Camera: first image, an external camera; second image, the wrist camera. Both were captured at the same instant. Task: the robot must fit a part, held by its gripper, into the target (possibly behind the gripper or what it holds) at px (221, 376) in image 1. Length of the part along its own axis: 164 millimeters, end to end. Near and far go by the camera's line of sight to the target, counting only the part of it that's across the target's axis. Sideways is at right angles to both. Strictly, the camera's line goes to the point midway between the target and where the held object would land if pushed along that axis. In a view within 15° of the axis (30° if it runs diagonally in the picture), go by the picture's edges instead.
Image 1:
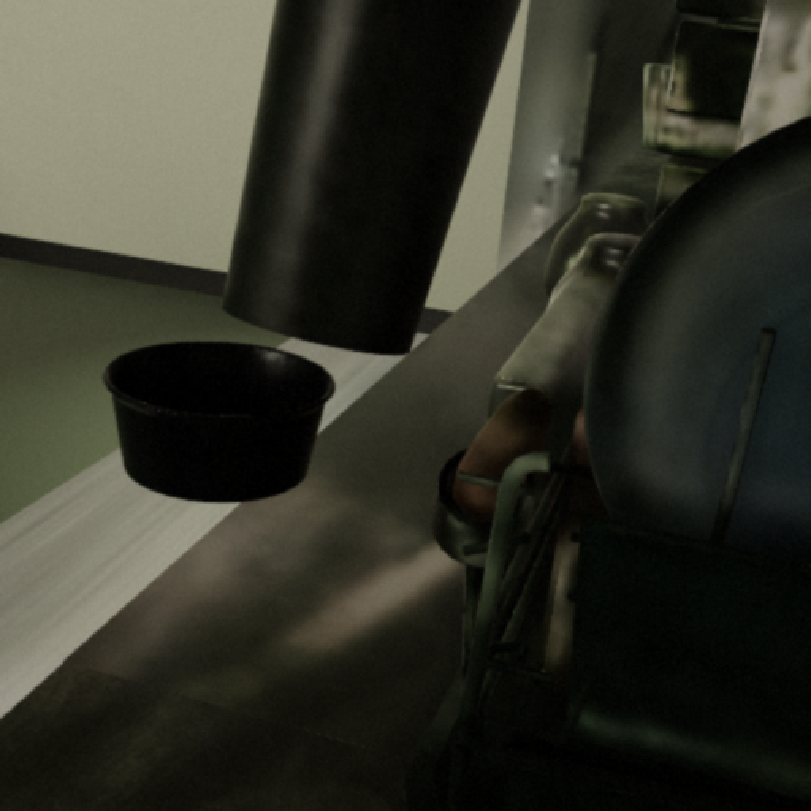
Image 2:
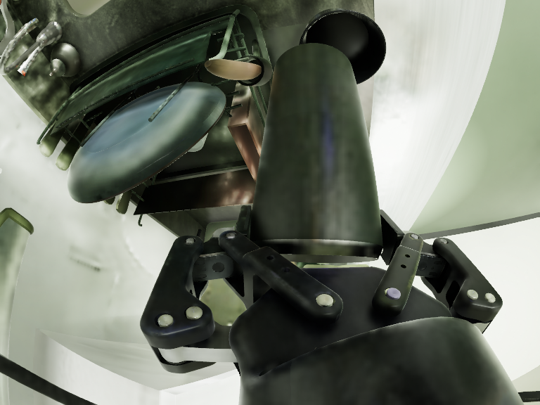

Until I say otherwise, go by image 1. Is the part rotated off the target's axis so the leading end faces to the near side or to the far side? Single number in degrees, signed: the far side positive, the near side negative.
-9
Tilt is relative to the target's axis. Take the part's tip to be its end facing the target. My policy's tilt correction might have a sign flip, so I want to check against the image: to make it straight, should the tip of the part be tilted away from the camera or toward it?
The tip should be tilted away from the camera.
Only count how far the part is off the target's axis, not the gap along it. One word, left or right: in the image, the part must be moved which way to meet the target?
left
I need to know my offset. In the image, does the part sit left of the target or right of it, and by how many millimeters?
Right of it, 34.2 mm
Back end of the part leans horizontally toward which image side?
Right
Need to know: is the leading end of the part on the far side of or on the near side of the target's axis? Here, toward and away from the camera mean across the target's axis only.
near side
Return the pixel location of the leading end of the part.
(316, 329)
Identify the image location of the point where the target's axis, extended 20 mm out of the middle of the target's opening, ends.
(223, 325)
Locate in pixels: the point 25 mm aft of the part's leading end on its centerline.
(332, 263)
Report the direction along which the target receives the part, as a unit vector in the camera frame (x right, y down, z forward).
[-0.09, 0.93, 0.35]
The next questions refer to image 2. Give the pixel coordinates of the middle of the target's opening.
(343, 51)
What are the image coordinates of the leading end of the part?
(313, 73)
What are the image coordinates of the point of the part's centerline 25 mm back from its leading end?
(314, 93)
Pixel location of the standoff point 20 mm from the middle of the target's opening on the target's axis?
(348, 60)
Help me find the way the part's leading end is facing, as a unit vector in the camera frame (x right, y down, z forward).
[0.06, -0.95, 0.30]
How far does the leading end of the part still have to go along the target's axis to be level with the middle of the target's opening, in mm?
22.2 mm
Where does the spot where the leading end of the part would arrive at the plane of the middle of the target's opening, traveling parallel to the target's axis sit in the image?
(310, 63)
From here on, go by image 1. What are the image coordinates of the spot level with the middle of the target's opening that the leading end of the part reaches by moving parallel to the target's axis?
(312, 385)
